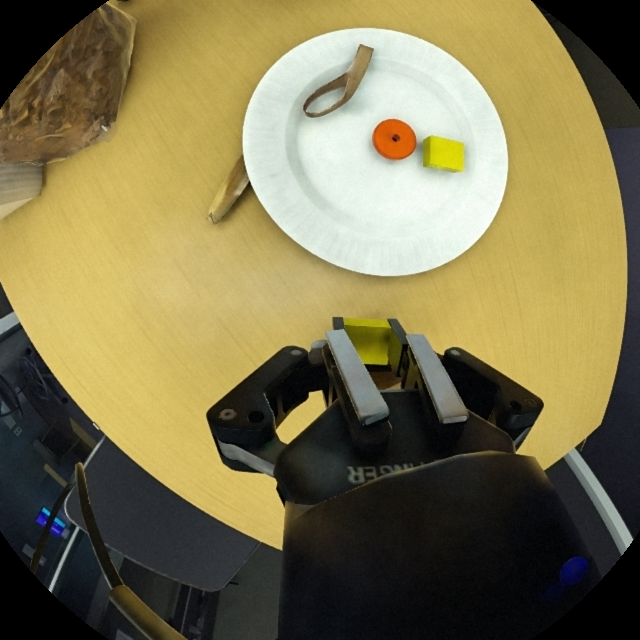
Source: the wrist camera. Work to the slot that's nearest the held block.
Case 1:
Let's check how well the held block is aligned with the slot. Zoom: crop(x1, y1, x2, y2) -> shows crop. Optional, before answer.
crop(290, 280, 420, 410)
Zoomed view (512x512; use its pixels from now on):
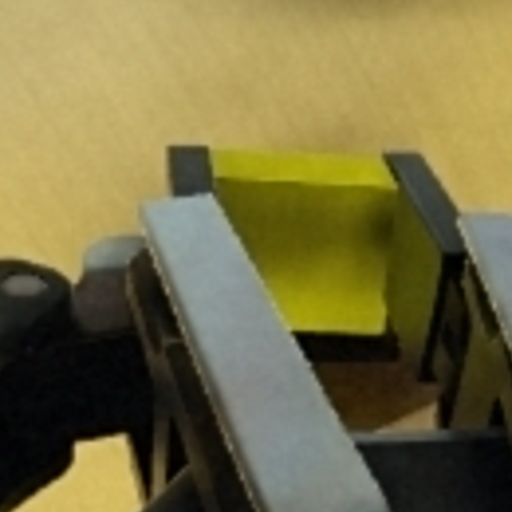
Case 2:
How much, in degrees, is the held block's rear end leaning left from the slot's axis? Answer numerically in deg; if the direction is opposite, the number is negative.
0
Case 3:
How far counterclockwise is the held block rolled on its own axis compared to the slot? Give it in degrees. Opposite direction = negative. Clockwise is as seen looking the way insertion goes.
-6
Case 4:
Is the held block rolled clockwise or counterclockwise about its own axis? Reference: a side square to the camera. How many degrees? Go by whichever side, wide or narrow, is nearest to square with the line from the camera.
6 degrees counterclockwise
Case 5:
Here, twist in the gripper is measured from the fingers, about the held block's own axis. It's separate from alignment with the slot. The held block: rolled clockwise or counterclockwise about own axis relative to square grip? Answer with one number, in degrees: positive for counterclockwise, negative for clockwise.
-6
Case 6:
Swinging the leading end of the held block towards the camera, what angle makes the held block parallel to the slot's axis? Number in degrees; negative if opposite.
-1
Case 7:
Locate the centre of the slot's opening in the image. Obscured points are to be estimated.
(322,339)
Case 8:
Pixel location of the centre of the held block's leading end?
(287,312)
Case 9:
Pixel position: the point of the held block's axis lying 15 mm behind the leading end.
(295,234)
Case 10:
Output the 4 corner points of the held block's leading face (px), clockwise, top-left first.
(195,289), (375,298), (384,336), (192,326)
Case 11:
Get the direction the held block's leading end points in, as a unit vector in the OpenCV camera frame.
[-0.02, 0.92, 0.39]
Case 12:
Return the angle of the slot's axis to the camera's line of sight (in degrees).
57
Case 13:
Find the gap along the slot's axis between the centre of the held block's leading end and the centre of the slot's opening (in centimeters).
0.54
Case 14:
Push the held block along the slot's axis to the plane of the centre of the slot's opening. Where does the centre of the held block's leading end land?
(284,339)
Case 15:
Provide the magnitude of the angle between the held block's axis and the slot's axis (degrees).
1
